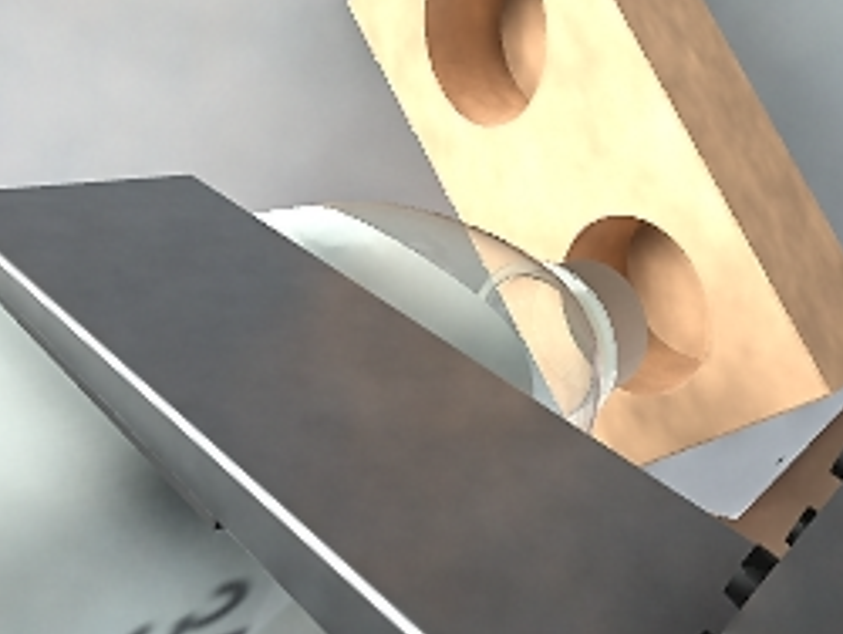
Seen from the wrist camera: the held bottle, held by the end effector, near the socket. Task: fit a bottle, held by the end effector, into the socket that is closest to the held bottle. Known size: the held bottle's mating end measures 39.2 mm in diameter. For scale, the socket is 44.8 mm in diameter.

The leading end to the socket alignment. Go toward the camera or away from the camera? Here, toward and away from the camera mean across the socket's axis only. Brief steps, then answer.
Leading end at [588, 326], socket at [629, 308]
Gap along the axis ≈ 6.0 mm
Pushed straight in, it lands at [603, 319]
Its miss has a component of 27.6 px away from the camera
Scale that way ≈ 3.0 px/mm
Offset = 27.6 / 3.0 = 9.2 mm
So: toward

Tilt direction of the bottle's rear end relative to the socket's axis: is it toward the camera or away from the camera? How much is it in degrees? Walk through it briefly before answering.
If it were straight, the bottle would be seen about 46° from end-on
It's seen about 35° from end-on
Its rear end leans 46 - 35 = 11° toward the camera, so its leading end points away from the camera
So: toward, 11°

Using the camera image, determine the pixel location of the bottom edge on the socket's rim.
[666, 394]

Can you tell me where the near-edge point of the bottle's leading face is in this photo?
[641, 302]

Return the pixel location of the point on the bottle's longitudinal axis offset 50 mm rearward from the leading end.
[450, 384]

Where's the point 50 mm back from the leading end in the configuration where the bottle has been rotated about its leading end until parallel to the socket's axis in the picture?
[425, 397]

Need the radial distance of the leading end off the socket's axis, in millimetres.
9.2 mm

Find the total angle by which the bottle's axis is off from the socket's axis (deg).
10°
